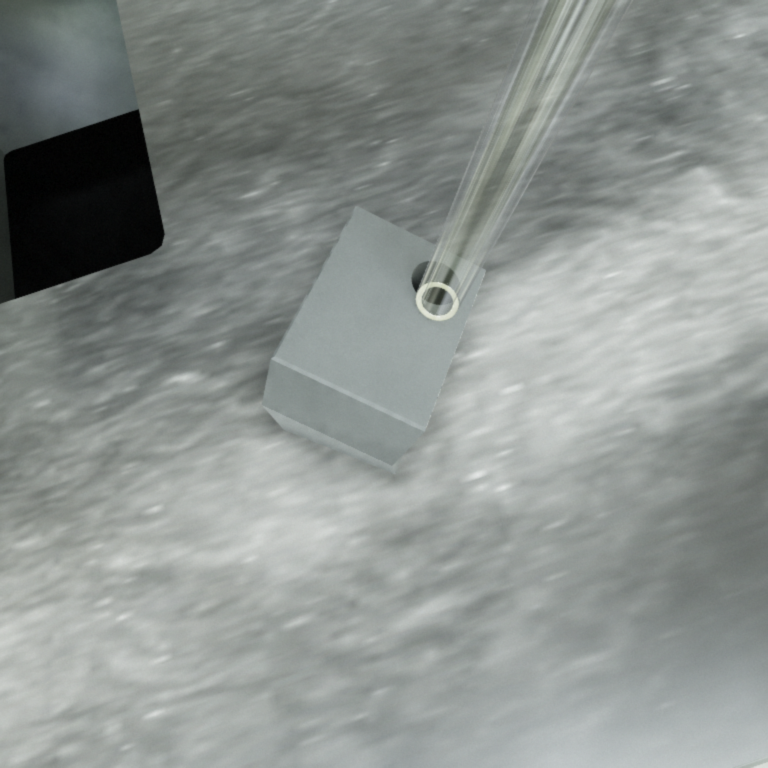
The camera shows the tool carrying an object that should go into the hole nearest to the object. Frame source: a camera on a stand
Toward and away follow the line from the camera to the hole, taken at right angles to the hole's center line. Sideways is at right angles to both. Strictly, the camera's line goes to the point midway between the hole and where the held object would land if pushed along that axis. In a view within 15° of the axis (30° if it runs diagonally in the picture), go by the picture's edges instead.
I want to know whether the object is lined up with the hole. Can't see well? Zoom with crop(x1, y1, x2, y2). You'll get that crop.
crop(330, 180, 540, 390)
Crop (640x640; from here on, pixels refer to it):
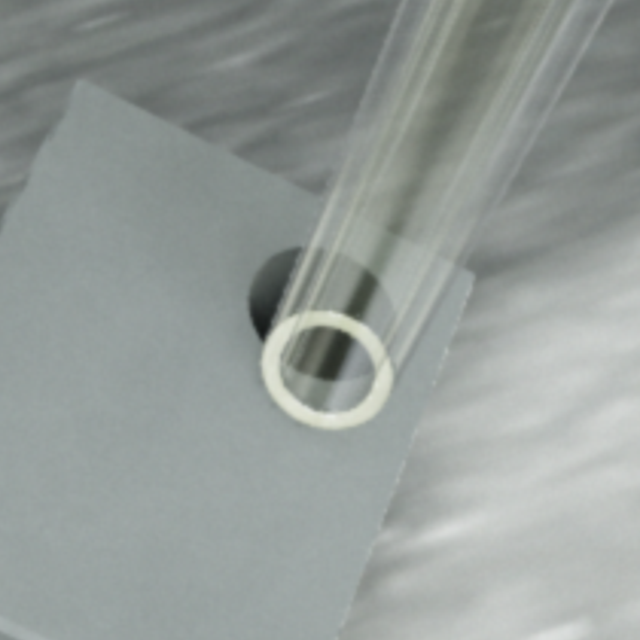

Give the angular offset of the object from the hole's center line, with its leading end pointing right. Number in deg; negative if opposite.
3.7

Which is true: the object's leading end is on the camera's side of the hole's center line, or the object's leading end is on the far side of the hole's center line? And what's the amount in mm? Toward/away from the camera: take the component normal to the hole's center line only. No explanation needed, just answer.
5 mm to the camera's side

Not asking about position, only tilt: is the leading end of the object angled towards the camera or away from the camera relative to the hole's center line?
Away

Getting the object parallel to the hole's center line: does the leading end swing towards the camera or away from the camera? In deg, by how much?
5.9 degrees towards

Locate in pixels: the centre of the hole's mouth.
(323, 312)

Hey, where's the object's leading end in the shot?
(326, 370)

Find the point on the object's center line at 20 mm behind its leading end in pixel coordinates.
(395, 226)

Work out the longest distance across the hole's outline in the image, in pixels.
157

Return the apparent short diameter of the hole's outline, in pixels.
124

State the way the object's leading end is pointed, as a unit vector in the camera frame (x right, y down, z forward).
[-0.15, 0.35, 0.93]

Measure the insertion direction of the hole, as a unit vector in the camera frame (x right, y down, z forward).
[-0.25, 0.40, 0.88]

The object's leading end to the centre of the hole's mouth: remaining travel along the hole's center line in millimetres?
1 mm

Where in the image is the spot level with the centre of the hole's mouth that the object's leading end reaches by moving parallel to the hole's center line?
(323, 376)

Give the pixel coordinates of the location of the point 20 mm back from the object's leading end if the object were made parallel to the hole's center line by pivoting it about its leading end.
(425, 215)

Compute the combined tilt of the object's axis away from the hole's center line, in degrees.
7.0
